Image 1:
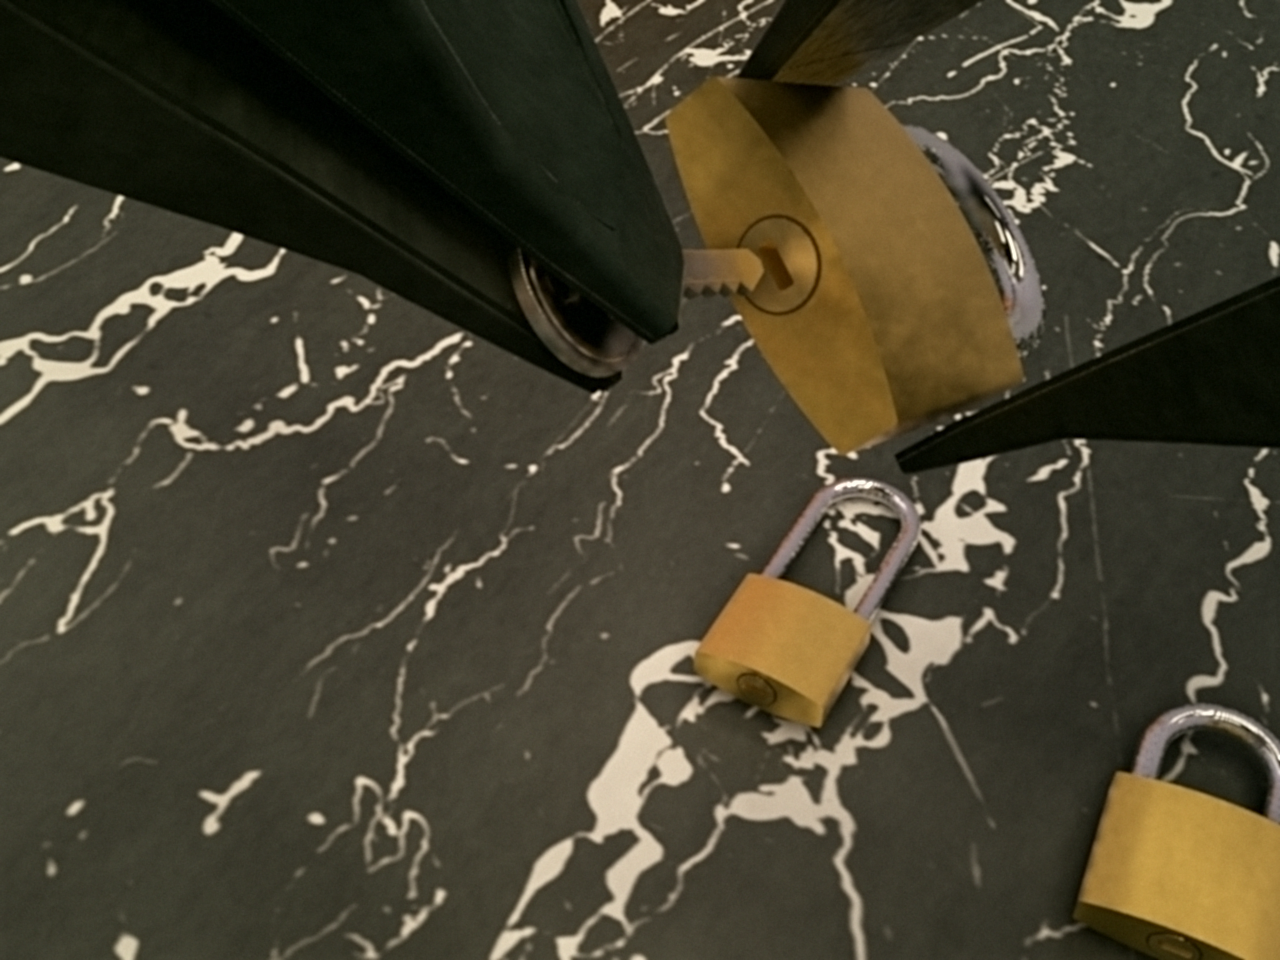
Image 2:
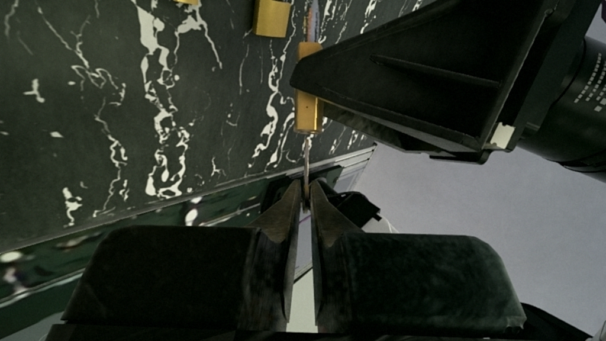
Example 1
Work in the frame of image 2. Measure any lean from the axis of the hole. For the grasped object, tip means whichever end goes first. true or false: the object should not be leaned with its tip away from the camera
true
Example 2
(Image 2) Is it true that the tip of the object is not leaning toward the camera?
Yes
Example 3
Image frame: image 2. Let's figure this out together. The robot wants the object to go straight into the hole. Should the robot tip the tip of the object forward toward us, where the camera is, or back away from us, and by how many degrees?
Forward toward us, 2 degrees.
